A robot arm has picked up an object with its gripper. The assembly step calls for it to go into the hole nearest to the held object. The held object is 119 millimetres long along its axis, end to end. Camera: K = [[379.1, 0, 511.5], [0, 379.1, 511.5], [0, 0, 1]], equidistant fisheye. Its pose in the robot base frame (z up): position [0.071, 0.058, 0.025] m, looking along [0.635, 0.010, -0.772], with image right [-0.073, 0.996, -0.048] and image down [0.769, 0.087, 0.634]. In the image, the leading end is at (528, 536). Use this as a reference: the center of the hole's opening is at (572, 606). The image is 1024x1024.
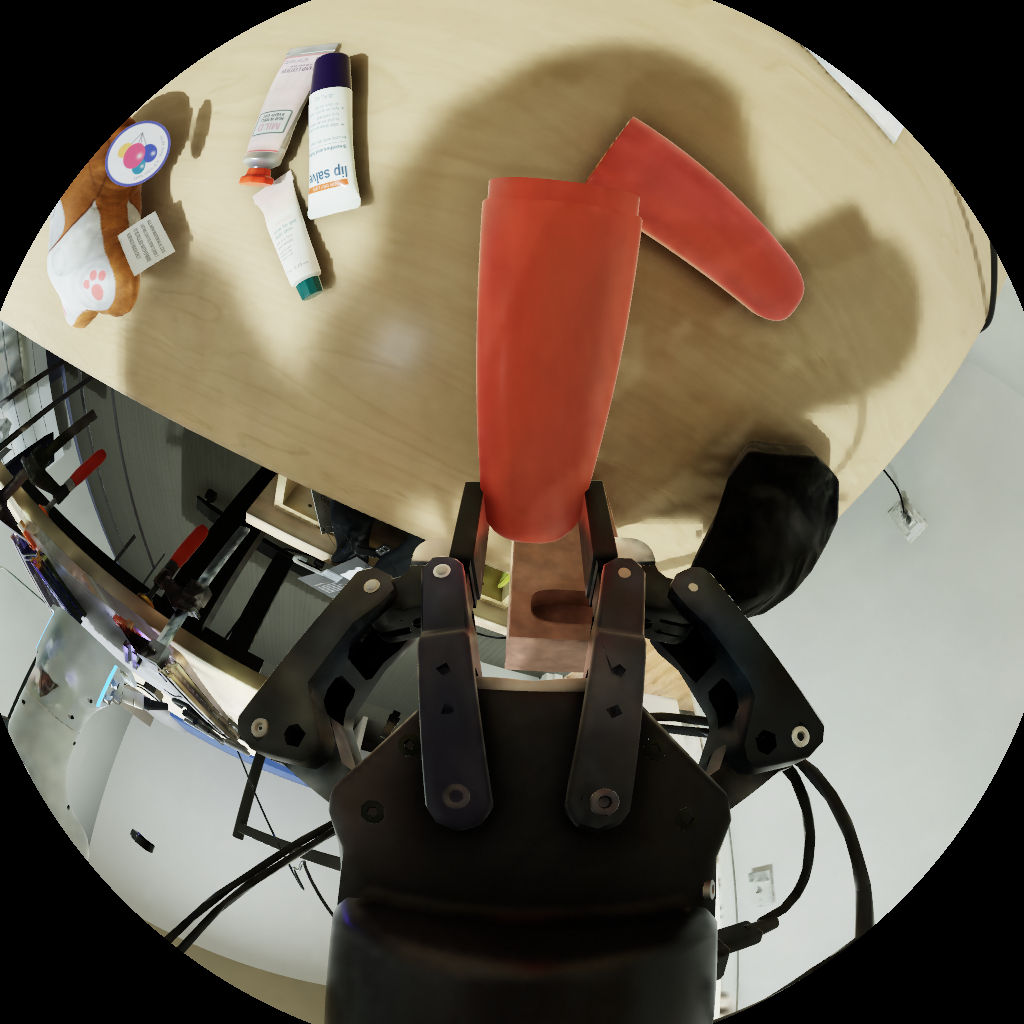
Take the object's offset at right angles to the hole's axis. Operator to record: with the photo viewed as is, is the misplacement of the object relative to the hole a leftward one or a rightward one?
Leftward
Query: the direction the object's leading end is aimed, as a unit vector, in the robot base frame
[1.00, 0.01, 0.04]
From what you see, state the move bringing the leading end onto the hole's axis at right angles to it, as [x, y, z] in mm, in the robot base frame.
[0.0, 21.4, 11.0]
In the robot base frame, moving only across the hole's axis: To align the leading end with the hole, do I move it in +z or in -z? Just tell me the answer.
+z
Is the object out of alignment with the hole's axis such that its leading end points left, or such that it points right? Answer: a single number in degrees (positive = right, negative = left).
1
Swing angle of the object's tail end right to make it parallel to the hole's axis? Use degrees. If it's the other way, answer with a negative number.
1
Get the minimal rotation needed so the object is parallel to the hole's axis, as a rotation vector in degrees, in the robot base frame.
[0, 3, -1]
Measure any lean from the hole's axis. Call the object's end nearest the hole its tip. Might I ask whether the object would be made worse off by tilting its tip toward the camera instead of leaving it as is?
Yes
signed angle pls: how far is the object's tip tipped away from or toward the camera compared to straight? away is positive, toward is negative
-2°
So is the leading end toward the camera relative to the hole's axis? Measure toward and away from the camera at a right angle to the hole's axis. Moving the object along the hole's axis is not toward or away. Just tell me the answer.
no
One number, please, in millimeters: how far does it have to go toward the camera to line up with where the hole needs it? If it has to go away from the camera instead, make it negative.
+7 mm
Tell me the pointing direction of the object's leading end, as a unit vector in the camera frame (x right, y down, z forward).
[-0.06, 0.80, 0.60]
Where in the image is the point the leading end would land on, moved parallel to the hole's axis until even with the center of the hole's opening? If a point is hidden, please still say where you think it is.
(522, 582)
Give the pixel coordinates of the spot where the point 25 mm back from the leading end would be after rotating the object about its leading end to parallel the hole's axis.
(536, 483)
